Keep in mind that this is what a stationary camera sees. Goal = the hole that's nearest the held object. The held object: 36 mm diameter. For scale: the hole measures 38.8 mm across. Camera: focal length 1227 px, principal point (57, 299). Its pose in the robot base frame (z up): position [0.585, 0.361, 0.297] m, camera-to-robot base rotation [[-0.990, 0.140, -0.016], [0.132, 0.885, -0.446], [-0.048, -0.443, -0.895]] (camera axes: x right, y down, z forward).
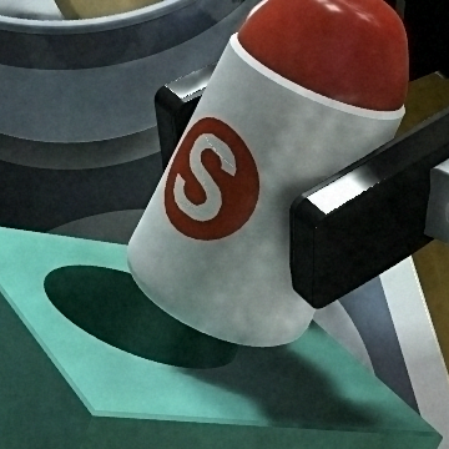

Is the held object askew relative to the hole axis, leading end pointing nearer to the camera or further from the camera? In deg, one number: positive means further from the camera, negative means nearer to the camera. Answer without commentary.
6
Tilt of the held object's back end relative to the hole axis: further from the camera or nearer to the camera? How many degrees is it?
6 degrees nearer
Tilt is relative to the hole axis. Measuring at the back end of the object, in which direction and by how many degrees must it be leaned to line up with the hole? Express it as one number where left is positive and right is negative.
+2°
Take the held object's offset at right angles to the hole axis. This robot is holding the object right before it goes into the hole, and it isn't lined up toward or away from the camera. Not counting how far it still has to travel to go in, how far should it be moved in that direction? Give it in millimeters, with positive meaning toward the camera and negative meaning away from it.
-1 mm
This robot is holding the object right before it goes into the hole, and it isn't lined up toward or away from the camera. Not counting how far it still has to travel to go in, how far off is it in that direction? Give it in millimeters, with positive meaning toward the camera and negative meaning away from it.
+1 mm
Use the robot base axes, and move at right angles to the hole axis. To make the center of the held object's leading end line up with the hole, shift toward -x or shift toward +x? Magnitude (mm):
9 mm +x
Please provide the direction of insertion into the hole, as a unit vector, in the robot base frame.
[0.43, 0.56, -0.71]
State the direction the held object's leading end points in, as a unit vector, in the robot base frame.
[0.43, 0.47, -0.77]
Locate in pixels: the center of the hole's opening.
(141, 313)
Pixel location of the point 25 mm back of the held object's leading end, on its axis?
(268, 176)
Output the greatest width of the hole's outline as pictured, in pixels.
206
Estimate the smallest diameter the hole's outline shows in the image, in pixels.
75
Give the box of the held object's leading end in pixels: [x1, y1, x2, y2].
[123, 241, 302, 352]
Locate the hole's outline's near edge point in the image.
(123, 350)
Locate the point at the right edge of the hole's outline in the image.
(237, 353)
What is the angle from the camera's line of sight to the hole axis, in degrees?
68
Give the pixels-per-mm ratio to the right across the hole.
5.3
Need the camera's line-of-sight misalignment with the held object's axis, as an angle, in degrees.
65
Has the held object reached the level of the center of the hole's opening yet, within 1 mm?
No
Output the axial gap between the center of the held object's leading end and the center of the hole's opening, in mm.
9
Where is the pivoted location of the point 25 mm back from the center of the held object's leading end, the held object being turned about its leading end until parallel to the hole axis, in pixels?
(265, 170)
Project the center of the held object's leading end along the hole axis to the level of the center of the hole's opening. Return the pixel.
(194, 337)
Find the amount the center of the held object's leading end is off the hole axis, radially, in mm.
11
